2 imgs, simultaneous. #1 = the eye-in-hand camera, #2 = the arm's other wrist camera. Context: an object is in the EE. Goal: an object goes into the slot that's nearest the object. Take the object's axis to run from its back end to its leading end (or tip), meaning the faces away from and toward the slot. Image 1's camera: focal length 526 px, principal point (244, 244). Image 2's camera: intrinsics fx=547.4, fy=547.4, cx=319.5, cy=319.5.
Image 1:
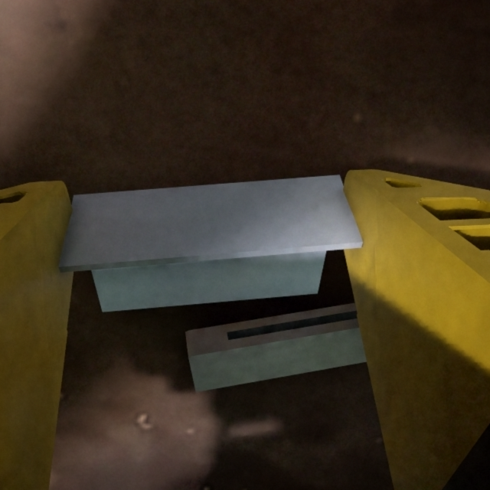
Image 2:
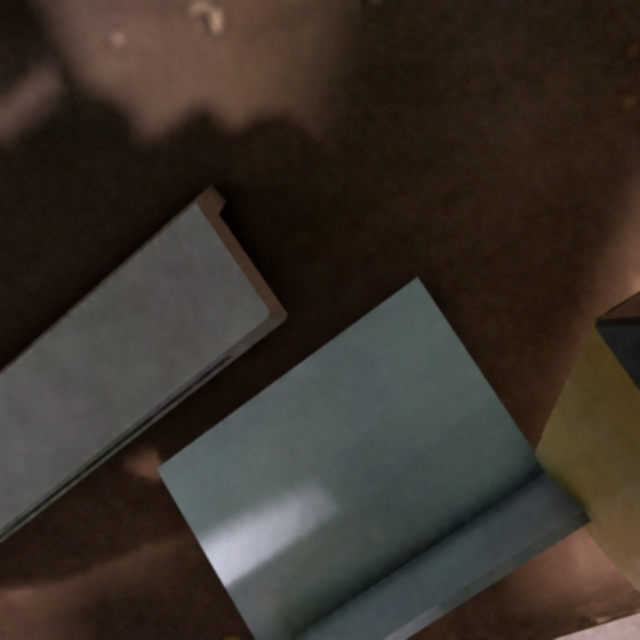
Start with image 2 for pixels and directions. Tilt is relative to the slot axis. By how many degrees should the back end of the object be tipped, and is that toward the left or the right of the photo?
2.2°, toward the left.
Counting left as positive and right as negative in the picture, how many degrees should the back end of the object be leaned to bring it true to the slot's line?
2.2°
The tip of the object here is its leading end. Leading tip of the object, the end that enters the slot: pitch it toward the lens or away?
Away
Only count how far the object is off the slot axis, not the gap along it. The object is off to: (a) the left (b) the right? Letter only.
b
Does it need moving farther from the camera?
Yes.
